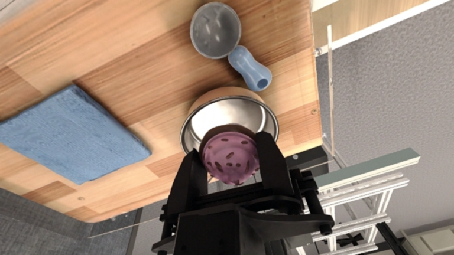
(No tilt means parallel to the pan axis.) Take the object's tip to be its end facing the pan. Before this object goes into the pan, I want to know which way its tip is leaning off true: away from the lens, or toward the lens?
Away from the lens
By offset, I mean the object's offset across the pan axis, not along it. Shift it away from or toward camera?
Away
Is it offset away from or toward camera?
Toward
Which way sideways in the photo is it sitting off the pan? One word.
right
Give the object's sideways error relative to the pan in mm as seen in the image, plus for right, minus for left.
+2.3 mm
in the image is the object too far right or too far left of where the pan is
too far right
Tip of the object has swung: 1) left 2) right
2
